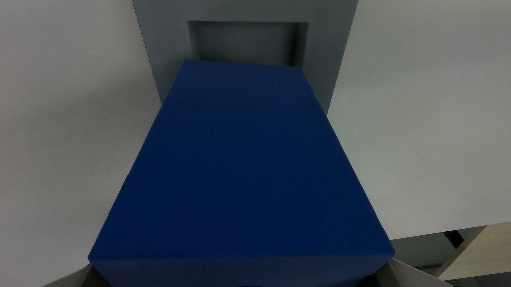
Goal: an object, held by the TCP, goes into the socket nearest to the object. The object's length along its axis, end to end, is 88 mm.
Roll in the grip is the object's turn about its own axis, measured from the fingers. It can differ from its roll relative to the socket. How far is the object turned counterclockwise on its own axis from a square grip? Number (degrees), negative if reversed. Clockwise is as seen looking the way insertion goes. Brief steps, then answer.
Across its leading end, its midline runs from (189, 110) to (291, 115)
Square in the fingers, that would run from (189, 111) to (291, 113)
So it's rolled about 2° clockwise
So: -2

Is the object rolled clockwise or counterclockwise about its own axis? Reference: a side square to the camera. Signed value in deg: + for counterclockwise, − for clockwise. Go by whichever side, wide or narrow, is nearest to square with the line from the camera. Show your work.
Across its leading end, its midline runs from (189, 110) to (291, 115)
Square to the camera, that would run from (189, 113) to (291, 112)
So it's rolled about 3° clockwise
So: -3

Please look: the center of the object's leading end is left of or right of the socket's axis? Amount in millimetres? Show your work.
Leading end at (241, 112), socket at (249, 79)
Gap along the axis ≈ 20.9 mm
Pushed straight in, it lands at (240, 90)
Its miss has a component of 8.9 px left
Scale that way ≈ 2.0 px/mm
Offset = 8.9 / 2.0 = 4.4 mm
So: Left, 4.4 mm

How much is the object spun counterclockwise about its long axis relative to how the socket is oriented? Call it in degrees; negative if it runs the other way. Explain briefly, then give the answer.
Across its leading end, its midline runs from (189, 110) to (291, 115)
Matched to the socket, that would run from (189, 113) to (291, 112)
So it's rolled about 4° clockwise
So: -4

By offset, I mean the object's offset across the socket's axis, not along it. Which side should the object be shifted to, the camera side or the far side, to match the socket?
The camera side, 5.8 mm.

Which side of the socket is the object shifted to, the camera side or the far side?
The far side, 5.8 mm.

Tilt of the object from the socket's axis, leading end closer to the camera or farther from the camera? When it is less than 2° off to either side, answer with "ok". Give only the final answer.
ok

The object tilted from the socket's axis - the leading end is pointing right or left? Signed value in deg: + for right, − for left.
0

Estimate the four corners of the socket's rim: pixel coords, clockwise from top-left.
(187, 20), (309, 22), (293, 120), (203, 122)

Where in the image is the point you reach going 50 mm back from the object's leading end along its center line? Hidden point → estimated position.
(242, 215)

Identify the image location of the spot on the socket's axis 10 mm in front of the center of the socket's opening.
(250, 88)

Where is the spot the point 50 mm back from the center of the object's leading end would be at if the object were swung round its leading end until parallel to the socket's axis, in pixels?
(244, 215)
